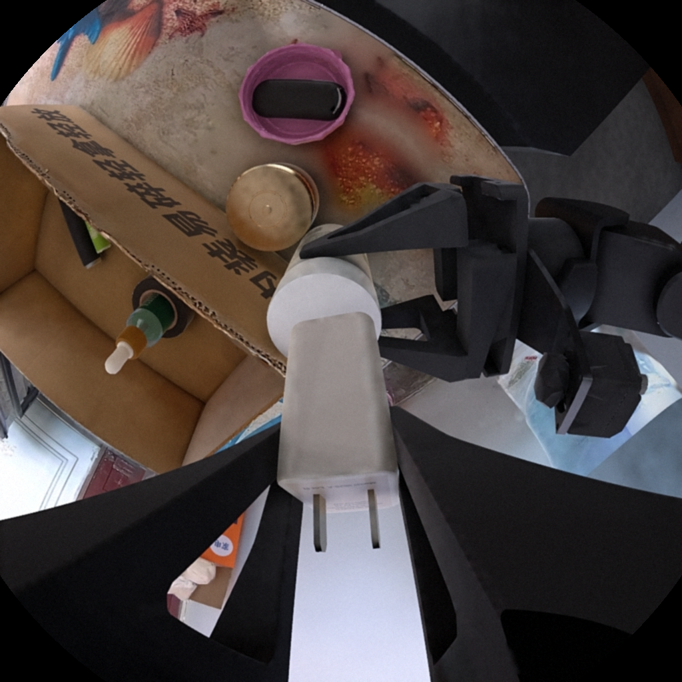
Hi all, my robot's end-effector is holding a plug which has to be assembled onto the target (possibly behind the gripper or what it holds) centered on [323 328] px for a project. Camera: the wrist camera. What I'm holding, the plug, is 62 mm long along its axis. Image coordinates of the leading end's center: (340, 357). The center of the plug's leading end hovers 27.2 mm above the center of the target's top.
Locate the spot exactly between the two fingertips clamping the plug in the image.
(344, 432)
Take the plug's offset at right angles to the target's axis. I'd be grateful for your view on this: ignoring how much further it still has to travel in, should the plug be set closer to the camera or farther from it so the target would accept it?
farther
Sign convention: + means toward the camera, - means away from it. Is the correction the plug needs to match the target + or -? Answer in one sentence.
The correction is -.
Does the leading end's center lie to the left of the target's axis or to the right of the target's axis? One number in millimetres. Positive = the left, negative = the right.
-7.3
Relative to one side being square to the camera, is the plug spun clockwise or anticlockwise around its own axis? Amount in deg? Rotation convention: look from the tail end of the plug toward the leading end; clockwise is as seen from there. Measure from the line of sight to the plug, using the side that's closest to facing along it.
anticlockwise, 9 deg
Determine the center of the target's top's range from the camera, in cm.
12.4 cm
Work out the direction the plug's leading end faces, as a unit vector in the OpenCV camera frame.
[-0.04, -0.71, 0.71]
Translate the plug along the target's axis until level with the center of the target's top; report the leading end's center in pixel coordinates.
(341, 316)
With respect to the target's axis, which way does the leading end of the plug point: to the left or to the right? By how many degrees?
left, 3 deg
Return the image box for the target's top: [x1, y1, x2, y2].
[266, 275, 380, 371]
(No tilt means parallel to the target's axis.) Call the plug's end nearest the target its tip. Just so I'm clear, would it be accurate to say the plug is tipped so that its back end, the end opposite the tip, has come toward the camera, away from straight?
No
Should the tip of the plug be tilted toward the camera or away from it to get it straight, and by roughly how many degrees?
Away from the camera, 9°
